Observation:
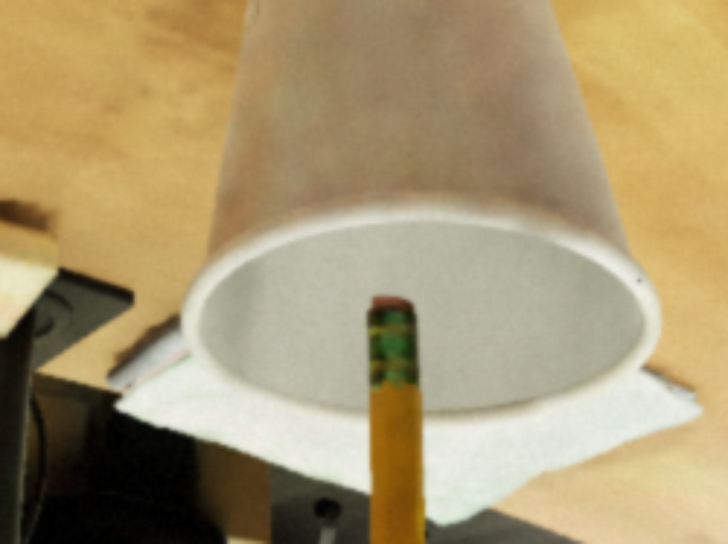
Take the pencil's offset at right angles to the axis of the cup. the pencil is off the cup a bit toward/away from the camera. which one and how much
toward, 17 mm

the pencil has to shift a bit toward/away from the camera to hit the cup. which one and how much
away, 17 mm

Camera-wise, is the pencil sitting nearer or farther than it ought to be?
nearer

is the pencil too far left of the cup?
yes
